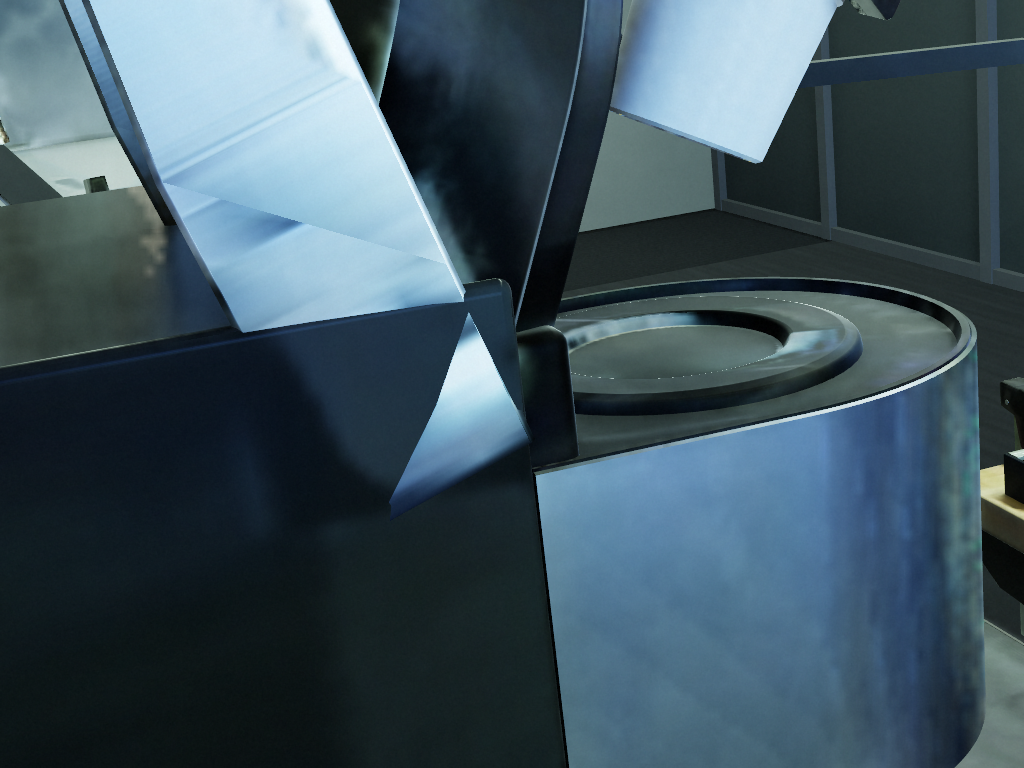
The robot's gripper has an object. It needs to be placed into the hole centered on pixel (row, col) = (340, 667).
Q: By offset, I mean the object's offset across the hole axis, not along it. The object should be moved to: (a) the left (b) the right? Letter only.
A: a

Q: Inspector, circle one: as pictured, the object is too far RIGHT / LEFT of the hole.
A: Right

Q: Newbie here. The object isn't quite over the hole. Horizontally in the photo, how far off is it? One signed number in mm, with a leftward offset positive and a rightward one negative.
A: -6.7 mm

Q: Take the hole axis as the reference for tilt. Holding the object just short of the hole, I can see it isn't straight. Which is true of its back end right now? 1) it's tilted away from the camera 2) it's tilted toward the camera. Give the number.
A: 1

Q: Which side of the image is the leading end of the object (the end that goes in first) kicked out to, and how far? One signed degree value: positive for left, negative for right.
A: 25°

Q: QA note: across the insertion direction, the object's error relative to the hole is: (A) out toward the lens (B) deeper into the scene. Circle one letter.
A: B

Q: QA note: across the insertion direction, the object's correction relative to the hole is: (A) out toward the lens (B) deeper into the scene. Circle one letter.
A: A
